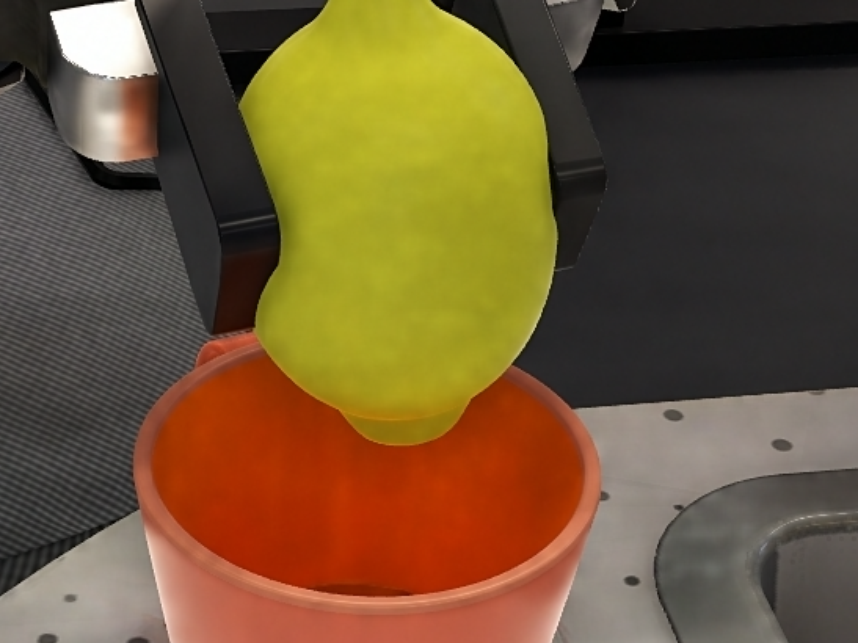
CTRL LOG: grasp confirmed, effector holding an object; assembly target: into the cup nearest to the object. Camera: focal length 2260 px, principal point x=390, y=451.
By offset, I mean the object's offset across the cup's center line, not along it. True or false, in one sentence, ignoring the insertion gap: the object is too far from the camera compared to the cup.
True, it is too far from the camera.
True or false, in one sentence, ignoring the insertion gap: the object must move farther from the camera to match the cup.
False, it must not move farther from the camera.
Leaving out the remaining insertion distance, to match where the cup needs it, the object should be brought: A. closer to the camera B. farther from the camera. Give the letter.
A
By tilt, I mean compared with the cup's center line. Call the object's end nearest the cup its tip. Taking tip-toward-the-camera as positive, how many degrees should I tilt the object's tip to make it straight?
-3 degrees
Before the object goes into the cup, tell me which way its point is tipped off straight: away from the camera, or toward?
Toward
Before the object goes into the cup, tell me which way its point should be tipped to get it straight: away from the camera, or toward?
Away
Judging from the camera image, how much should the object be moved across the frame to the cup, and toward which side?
5 mm toward the left
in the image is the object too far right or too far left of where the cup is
too far right
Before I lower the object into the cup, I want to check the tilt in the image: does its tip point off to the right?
Yes
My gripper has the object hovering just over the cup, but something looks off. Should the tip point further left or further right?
Further left.
